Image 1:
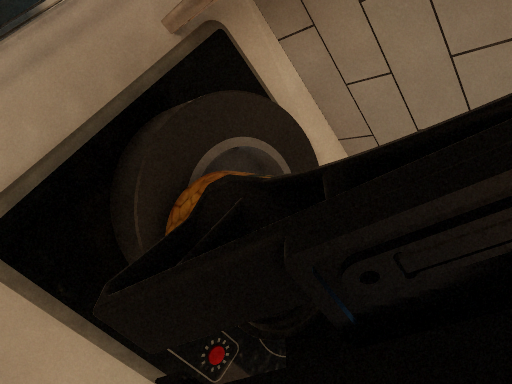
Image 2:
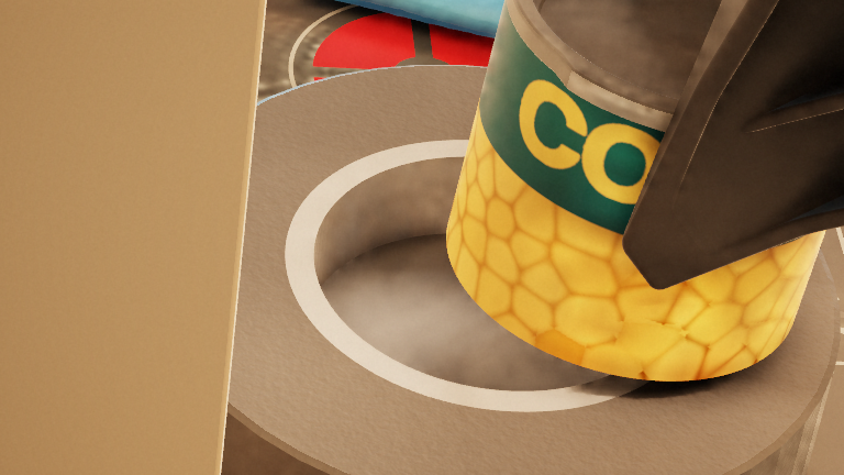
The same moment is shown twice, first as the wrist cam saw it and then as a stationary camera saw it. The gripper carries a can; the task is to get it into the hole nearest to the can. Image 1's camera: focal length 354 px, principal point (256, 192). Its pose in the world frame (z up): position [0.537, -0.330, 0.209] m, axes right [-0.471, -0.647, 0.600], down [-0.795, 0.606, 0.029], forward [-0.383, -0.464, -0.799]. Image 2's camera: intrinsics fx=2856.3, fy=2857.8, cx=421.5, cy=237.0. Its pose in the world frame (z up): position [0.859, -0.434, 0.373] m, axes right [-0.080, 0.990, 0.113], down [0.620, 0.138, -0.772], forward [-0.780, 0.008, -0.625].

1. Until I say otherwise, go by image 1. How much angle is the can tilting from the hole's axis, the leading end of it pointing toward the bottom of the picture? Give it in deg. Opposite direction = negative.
-5
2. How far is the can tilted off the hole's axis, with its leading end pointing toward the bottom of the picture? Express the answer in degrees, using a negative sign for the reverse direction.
-5
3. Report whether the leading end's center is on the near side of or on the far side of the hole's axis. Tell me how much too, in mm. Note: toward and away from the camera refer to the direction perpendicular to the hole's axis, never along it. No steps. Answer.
near side, 15 mm
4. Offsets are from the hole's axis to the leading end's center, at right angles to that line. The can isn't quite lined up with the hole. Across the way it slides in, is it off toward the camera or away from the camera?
toward
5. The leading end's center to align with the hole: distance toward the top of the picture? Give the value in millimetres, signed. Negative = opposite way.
+17
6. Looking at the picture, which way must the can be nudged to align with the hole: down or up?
Up
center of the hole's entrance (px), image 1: (247, 204)
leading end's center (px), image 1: (223, 231)
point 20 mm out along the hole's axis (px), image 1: (269, 206)
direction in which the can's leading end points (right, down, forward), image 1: [-0.58, -0.11, 0.81]
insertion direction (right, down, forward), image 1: [-0.60, -0.03, 0.80]
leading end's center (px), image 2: (621, 266)
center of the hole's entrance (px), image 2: (494, 268)
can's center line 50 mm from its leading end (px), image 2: (686, 36)
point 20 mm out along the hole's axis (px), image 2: (509, 181)
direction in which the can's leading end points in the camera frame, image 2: [-0.18, 0.79, 0.58]
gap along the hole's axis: 4 mm
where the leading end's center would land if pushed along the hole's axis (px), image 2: (618, 284)
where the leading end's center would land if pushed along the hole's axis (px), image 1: (219, 230)
